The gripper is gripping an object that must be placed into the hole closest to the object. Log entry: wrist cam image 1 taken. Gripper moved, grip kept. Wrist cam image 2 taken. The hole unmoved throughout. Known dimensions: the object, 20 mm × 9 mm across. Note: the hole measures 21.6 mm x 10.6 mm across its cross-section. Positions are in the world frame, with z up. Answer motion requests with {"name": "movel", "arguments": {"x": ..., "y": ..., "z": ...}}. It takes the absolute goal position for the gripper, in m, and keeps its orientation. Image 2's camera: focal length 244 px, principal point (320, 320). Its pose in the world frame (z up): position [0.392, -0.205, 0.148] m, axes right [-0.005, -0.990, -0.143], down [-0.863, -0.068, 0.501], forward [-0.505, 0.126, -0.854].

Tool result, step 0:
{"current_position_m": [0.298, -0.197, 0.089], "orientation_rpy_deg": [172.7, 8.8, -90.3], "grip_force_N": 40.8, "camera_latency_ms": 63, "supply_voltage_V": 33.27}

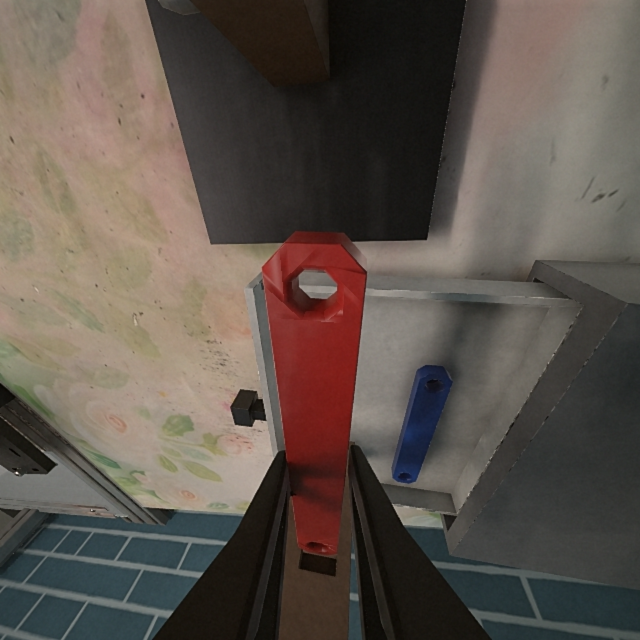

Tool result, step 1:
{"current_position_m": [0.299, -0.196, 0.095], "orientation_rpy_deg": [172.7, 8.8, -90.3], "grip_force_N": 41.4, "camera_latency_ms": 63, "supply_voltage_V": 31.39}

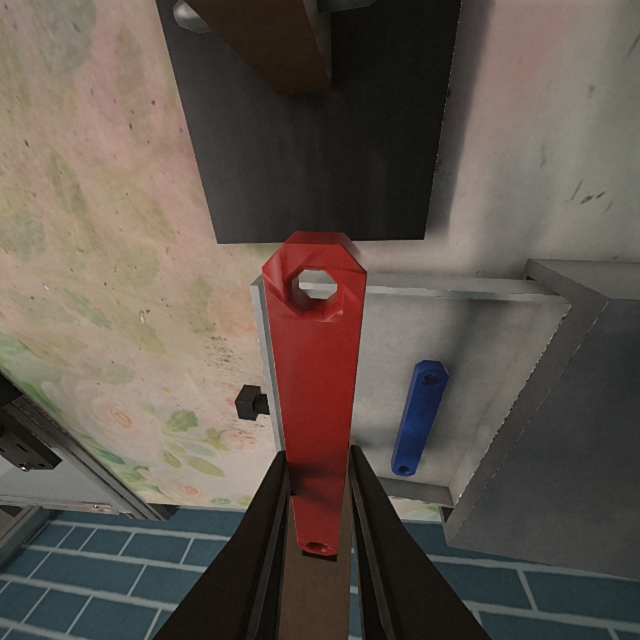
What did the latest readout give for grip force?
41.4 N
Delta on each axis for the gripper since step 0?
[0.001, 0.001, 0.006]
